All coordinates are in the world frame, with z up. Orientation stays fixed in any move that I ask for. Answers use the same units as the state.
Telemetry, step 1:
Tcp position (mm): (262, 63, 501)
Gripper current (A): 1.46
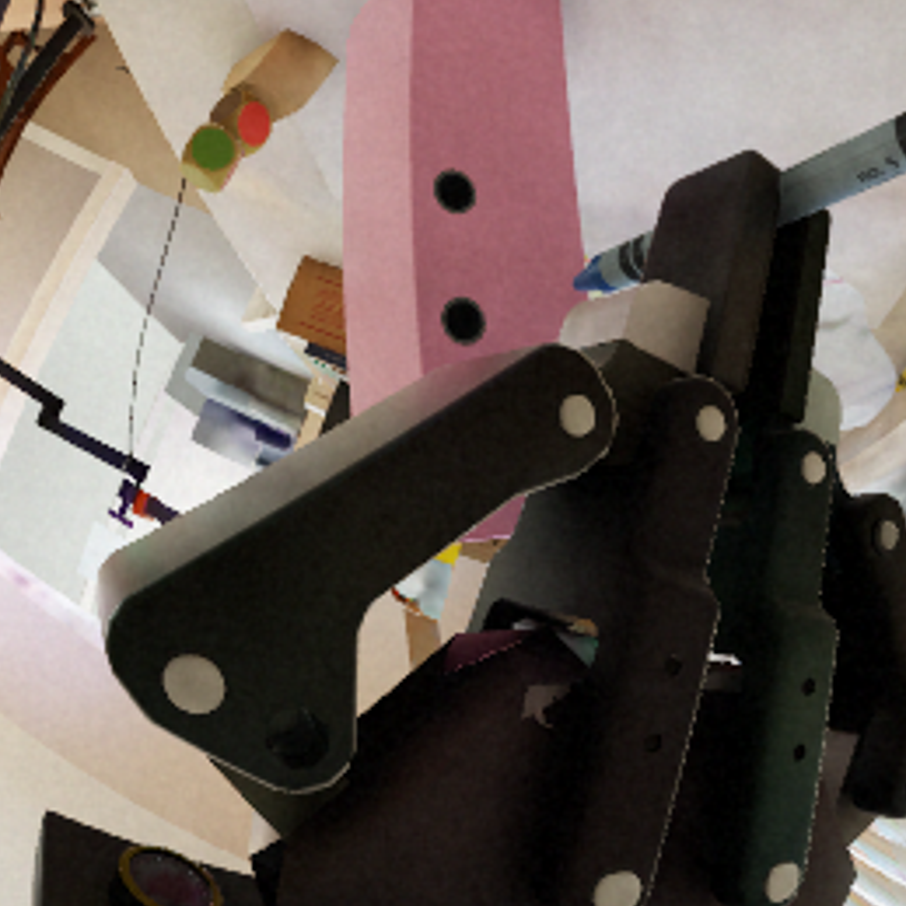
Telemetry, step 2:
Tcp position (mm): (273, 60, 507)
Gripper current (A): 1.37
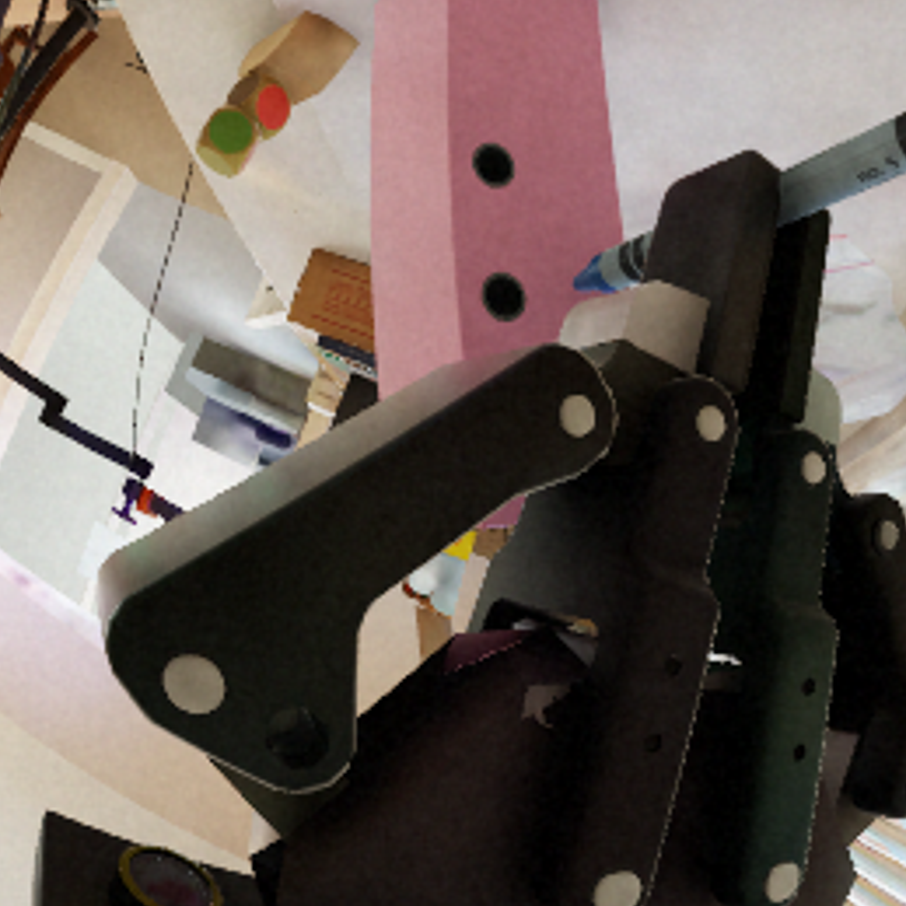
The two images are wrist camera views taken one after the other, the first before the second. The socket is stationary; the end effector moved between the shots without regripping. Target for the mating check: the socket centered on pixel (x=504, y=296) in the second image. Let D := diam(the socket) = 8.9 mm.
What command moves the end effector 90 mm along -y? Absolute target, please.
(273, -30, 507)
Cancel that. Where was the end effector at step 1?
(262, 63, 501)
